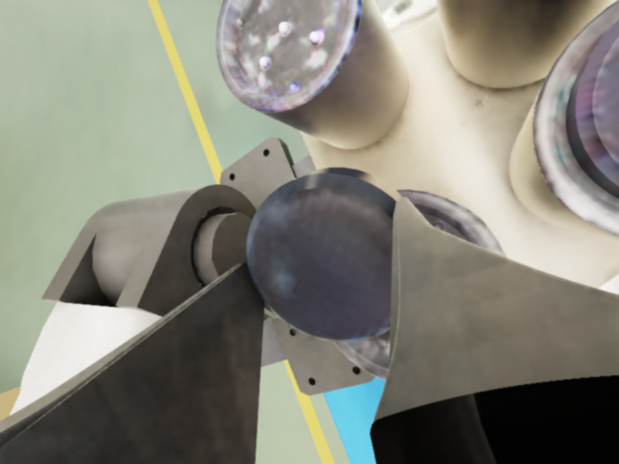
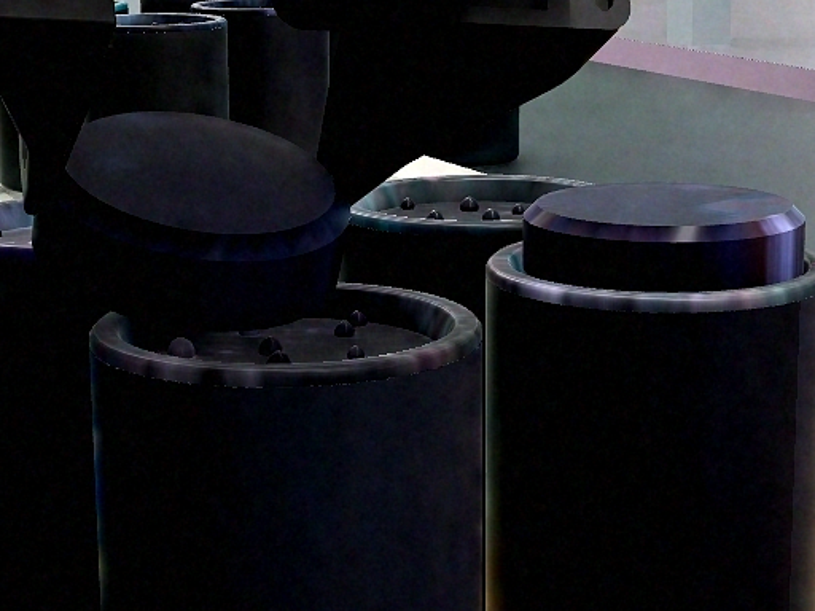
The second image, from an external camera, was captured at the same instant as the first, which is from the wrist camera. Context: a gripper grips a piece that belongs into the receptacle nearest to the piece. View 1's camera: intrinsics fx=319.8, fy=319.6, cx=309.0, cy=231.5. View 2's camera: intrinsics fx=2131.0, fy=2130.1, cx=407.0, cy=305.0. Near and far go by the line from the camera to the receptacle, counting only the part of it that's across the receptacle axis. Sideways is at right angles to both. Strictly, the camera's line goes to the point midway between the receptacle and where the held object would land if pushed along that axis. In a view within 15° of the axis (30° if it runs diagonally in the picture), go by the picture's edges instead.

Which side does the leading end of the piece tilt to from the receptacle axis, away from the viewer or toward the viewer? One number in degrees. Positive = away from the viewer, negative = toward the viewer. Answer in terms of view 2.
16
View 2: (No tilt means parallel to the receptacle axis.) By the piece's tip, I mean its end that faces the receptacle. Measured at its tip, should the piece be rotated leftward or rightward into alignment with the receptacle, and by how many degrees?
Rightward, 10°
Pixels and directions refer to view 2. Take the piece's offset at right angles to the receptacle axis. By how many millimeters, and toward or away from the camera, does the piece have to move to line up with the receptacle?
16.1 mm toward the camera.
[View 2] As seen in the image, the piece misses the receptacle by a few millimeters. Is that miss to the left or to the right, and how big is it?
To the left, 18.3 mm
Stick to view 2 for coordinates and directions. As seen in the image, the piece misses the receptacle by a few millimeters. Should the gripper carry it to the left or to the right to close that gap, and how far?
To the right, 18.3 mm
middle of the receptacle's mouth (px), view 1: (397, 289)
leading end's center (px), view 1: (337, 248)
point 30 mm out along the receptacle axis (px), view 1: (373, 311)
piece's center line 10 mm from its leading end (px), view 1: (331, 259)
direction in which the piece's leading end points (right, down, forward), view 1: [0.27, -0.31, 0.91]
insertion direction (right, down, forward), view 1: [0.47, -0.05, 0.88]
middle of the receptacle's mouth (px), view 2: (286, 321)
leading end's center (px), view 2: (186, 253)
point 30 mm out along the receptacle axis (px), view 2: (283, 160)
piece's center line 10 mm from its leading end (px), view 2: (193, 207)
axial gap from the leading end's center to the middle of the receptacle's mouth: 9.9 mm
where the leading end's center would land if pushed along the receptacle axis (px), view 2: (188, 304)
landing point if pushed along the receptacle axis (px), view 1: (347, 246)
